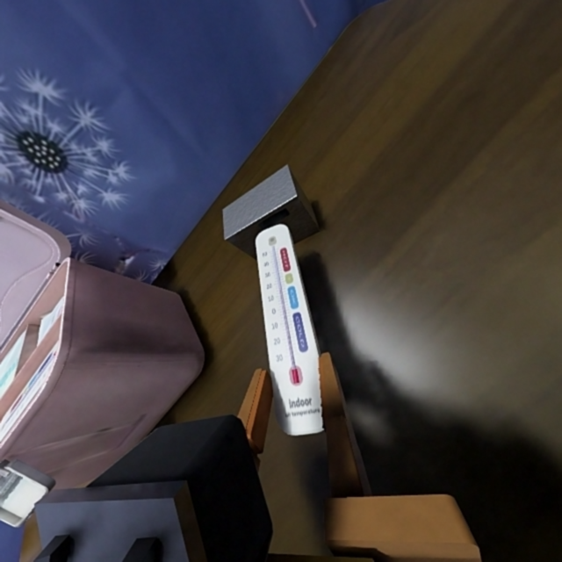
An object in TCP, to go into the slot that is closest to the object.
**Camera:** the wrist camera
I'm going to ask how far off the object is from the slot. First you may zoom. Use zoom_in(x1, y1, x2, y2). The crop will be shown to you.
zoom_in(180, 170, 400, 390)
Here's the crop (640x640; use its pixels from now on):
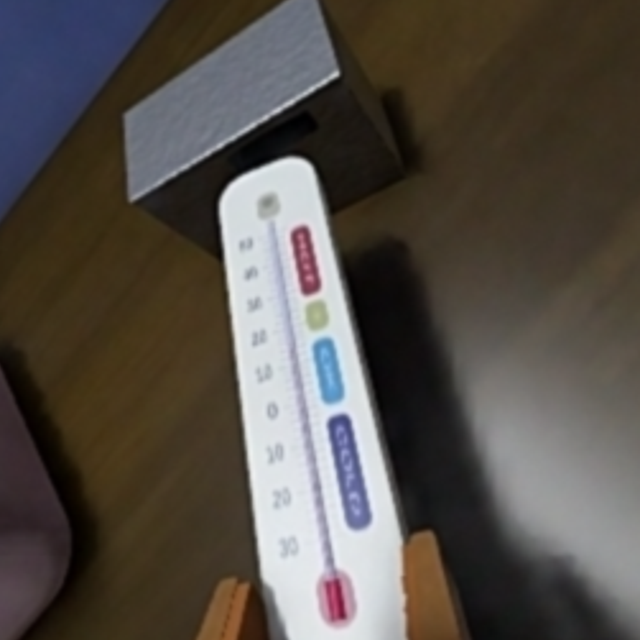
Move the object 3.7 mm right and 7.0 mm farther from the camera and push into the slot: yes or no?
No. Swing the object's back end 4.0° farther from the camera, pivoting on its leading end. Turn it 9.8° counterclockwise, as seen from its back end. Then make that move, and guide it straight in.
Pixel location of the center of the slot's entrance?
[271, 142]
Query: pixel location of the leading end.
[266, 175]
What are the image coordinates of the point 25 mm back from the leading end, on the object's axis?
[278, 238]
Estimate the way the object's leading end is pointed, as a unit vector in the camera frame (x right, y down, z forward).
[-0.15, -0.85, 0.51]
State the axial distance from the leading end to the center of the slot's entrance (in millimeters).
19.4
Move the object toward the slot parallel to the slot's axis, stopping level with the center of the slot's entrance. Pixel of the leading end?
[257, 129]
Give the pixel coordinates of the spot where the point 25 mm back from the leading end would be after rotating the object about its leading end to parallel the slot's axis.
[280, 242]
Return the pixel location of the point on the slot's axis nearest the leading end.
[281, 187]
